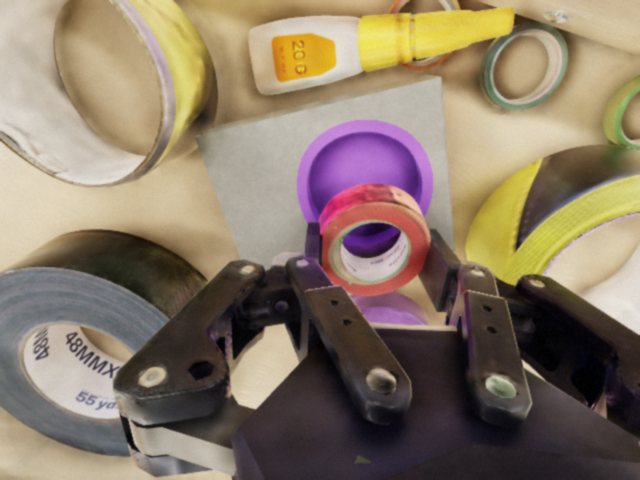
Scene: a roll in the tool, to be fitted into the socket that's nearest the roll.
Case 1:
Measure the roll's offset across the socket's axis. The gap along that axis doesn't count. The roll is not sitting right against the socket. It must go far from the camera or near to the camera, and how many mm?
Near to the camera, by 18.0 mm.
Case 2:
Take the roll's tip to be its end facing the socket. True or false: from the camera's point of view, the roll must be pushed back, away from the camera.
False
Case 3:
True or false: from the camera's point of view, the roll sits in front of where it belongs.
False
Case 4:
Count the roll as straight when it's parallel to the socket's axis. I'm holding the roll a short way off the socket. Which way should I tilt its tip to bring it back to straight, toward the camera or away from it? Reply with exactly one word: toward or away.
away
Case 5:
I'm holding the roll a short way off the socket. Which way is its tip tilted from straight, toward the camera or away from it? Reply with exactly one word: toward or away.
toward
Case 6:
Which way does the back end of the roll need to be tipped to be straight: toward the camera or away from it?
The back end needs to be tipped toward the camera.
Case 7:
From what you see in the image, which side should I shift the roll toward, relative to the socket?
The left
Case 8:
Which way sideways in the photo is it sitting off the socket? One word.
right
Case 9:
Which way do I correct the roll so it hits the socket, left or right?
left
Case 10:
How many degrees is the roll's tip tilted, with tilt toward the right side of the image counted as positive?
-2°
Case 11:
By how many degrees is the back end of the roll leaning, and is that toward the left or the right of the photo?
2°, toward the right.
